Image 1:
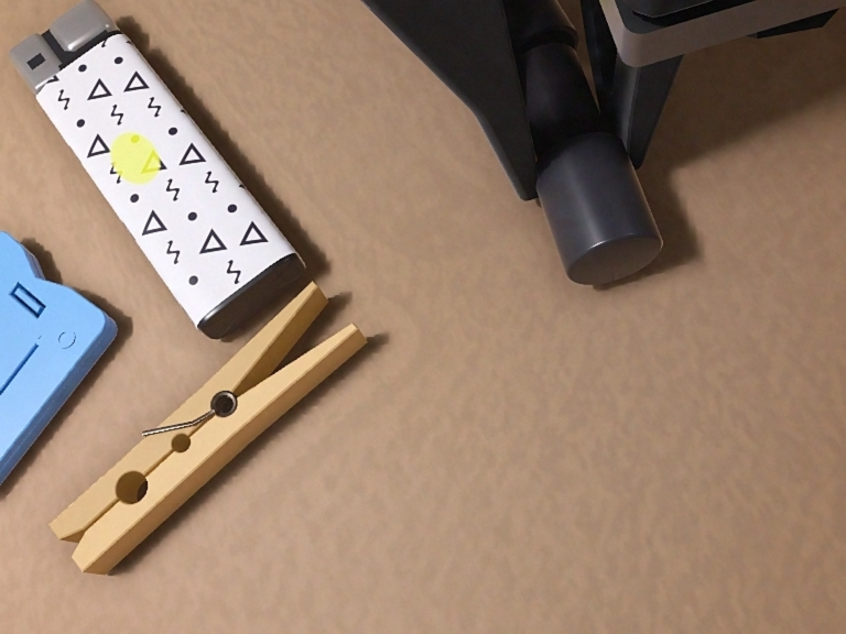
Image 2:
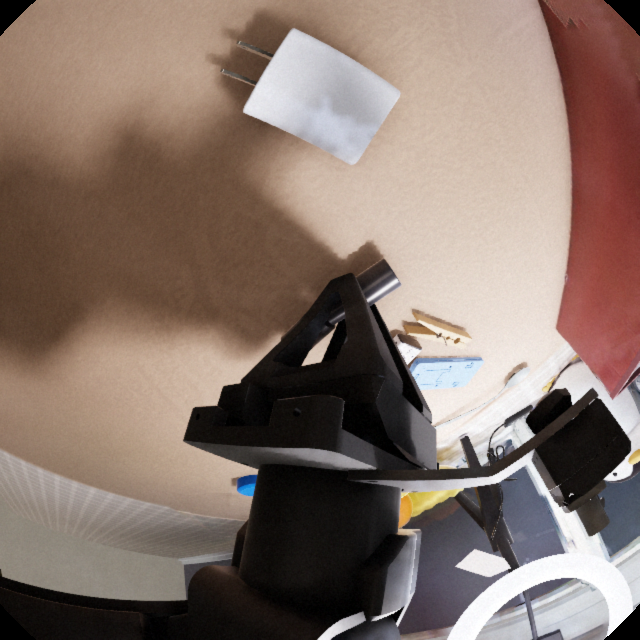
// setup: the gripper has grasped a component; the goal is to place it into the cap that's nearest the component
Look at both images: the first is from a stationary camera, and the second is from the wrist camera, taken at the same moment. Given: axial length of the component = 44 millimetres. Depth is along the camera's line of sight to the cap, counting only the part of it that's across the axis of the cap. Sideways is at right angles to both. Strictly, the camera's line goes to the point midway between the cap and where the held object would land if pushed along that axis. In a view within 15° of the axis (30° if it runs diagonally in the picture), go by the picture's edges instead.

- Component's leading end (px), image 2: (327, 314)
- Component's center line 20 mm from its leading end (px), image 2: (357, 295)
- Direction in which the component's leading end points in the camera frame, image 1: [-0.24, -0.89, 0.39]
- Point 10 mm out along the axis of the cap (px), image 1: (562, 99)
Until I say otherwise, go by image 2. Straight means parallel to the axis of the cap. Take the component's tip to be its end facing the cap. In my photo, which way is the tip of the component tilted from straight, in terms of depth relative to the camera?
Toward the camera
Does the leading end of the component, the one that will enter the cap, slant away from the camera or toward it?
toward
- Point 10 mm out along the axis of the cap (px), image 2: (337, 304)
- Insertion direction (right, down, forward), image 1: [-0.40, -0.84, 0.36]
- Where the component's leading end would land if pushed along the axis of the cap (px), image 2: (325, 317)
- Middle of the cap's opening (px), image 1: (538, 60)
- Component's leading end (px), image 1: (542, 67)
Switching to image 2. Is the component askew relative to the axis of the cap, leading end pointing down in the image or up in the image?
Up
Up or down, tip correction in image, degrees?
Down 9°
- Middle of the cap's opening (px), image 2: (324, 316)
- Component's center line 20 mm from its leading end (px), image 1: (574, 151)
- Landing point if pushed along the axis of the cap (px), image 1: (538, 59)
